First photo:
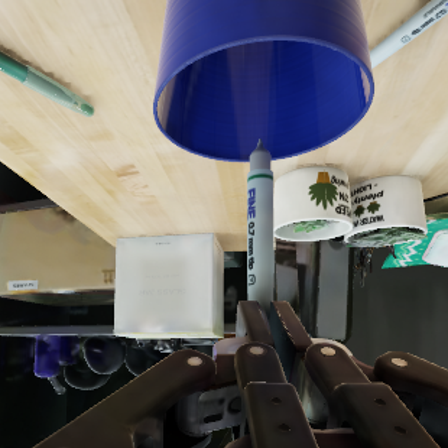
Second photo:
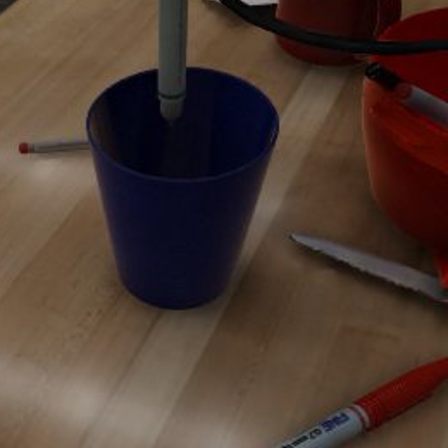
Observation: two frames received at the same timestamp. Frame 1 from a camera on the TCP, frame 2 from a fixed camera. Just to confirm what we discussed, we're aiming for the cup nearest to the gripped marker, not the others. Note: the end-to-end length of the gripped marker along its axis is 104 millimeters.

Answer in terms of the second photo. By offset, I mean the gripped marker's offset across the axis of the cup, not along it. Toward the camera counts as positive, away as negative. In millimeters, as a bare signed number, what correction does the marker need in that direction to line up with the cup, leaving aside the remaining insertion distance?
-10.9
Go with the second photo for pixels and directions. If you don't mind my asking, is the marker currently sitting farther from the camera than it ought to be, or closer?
closer
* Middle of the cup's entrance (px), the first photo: (258,115)
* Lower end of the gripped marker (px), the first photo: (260,139)
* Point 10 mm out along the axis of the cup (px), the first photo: (258,139)
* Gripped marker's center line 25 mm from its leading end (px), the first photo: (260,197)
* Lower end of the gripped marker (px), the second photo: (170,126)
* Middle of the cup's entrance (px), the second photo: (181,118)
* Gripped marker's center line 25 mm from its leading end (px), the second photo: (172,74)
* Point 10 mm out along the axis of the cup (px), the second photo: (181,98)
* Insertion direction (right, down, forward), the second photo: [0.07, 0.70, 0.71]
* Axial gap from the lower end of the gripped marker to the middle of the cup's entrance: 3.6 mm
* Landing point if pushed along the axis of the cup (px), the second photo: (170,133)
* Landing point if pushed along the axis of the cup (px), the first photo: (260,130)
